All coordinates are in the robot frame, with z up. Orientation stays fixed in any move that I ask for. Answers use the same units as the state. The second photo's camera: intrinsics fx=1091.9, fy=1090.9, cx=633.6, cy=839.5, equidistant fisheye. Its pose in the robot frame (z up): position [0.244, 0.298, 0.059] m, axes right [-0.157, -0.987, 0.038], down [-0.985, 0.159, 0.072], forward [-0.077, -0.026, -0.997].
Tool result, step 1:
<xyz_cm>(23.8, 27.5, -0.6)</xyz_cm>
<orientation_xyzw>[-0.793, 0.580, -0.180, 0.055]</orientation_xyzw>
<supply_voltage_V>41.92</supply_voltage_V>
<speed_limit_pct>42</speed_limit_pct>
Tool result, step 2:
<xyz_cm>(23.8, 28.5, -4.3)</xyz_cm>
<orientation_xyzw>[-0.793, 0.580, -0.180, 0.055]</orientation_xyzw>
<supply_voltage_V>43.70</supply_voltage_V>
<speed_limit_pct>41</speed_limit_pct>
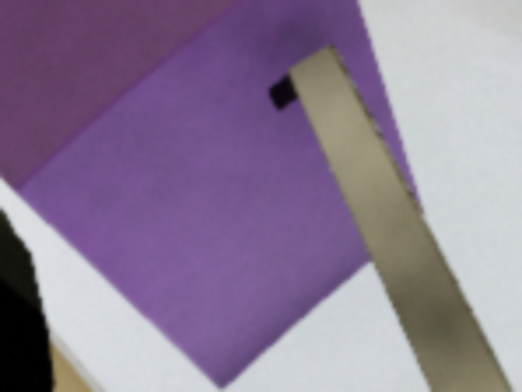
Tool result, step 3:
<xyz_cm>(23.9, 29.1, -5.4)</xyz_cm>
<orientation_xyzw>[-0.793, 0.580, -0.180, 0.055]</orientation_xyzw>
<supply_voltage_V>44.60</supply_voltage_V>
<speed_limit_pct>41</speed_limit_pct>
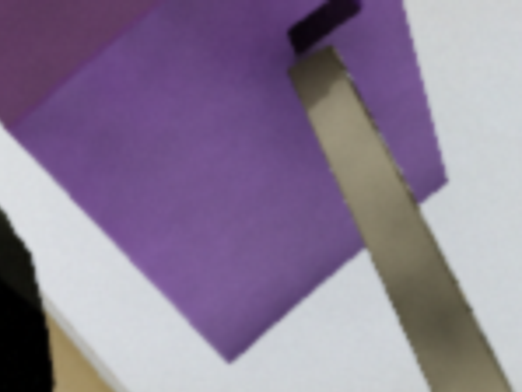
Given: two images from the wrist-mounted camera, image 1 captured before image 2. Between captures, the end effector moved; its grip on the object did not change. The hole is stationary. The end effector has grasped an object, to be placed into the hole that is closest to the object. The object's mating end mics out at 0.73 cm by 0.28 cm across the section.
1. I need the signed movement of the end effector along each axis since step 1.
(0.1, 1.6, -4.8)

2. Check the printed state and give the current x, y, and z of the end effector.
(23.9, 29.1, -5.4)

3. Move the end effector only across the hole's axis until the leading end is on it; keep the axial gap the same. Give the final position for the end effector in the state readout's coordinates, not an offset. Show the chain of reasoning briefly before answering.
Now at (23.9, 29.1, -5.4)
Move by (0.2, -0.4, 0.2)
x: 23.9 + 0.2 = 24.1
y: 29.1 - 0.4 = 28.7
z: -5.4 + 0.2 = -5.2
=> (24.1, 28.7, -5.2)
